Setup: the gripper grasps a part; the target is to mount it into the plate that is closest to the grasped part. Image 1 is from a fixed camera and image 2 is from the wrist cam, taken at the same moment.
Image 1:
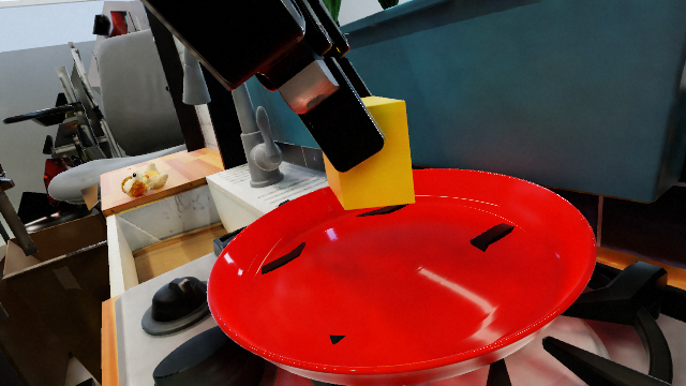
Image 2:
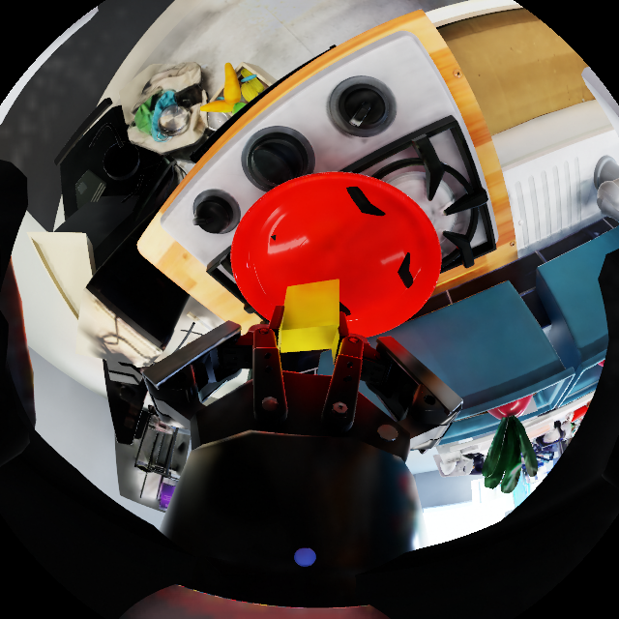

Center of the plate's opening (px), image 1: (383, 227)
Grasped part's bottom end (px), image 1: (366, 192)
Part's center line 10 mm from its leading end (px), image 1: (363, 171)
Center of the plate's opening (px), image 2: (335, 278)
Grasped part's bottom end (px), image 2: (311, 295)
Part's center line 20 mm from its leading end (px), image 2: (309, 316)
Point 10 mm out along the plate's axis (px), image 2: (335, 285)
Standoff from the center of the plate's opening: 28 mm
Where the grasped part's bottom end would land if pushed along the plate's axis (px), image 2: (314, 272)
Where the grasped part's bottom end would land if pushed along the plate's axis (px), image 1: (376, 246)

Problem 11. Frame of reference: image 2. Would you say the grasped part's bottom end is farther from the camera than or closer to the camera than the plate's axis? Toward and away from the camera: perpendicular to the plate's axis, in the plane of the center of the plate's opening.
Closer

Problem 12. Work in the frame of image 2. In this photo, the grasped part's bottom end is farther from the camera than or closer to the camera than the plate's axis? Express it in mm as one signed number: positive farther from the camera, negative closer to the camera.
-4

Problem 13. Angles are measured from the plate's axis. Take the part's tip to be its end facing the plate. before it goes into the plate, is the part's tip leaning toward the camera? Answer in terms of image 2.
yes

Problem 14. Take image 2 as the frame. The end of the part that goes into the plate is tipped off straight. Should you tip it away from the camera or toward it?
away

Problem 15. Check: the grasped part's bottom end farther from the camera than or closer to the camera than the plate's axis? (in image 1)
Closer

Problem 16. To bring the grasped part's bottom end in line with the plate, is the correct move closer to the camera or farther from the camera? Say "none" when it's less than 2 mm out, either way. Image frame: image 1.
Farther
